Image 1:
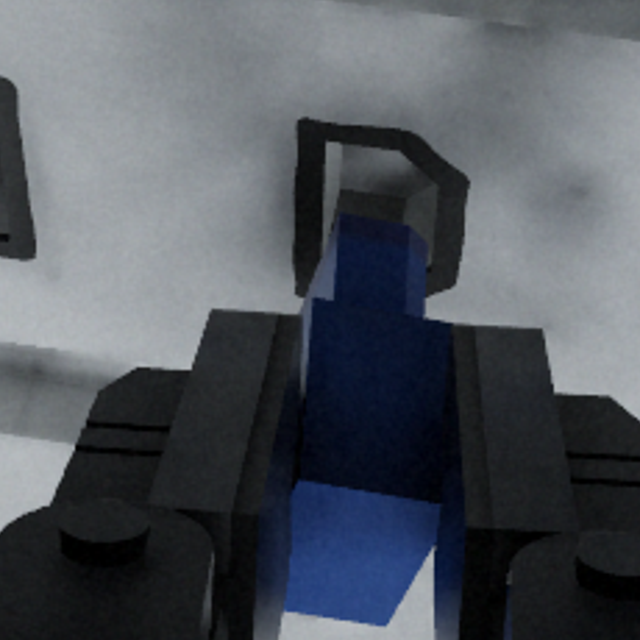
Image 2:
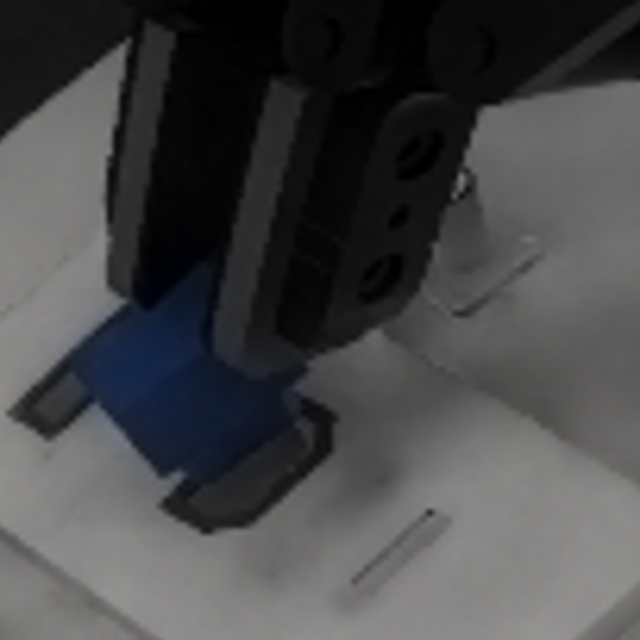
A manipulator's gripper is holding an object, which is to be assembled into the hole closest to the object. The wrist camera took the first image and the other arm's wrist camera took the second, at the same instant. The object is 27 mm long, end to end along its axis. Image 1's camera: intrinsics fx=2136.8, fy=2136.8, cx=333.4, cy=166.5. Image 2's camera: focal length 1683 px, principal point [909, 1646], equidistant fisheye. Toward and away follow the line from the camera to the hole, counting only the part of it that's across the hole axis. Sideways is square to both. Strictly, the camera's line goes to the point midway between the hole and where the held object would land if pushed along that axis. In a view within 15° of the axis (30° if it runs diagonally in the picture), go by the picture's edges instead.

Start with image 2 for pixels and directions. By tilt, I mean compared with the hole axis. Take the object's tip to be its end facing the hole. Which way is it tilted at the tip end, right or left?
right

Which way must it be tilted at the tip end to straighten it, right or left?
left

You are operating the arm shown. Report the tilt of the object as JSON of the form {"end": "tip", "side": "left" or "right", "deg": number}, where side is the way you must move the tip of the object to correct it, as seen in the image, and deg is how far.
{"end": "tip", "side": "left", "deg": 3}

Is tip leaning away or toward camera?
away

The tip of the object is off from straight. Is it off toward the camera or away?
away
